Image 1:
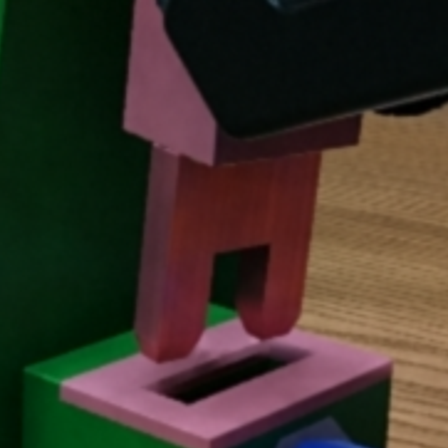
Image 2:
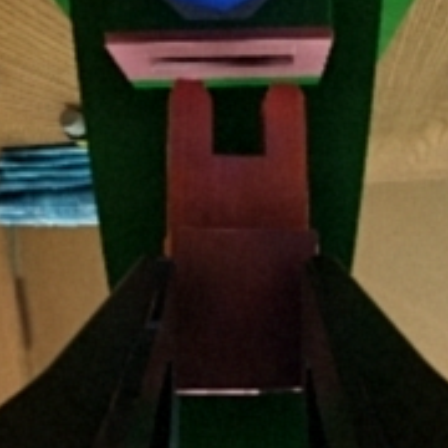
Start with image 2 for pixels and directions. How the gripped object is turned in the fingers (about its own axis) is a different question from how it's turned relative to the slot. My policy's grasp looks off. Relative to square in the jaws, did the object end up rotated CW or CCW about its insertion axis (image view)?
CW
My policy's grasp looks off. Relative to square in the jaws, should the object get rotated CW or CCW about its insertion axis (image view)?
CCW
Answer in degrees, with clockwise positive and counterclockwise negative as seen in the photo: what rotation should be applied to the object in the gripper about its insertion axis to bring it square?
-8°
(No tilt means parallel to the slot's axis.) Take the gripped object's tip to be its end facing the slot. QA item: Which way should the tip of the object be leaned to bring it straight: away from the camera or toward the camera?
The tip should be leaned 5° toward the camera.
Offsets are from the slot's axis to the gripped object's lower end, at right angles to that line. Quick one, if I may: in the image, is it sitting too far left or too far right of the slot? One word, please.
right
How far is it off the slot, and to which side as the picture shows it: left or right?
2.2 mm to the right
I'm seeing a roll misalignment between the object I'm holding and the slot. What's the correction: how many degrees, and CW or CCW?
10° CCW
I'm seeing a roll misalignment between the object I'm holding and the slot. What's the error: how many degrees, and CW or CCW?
10° CW
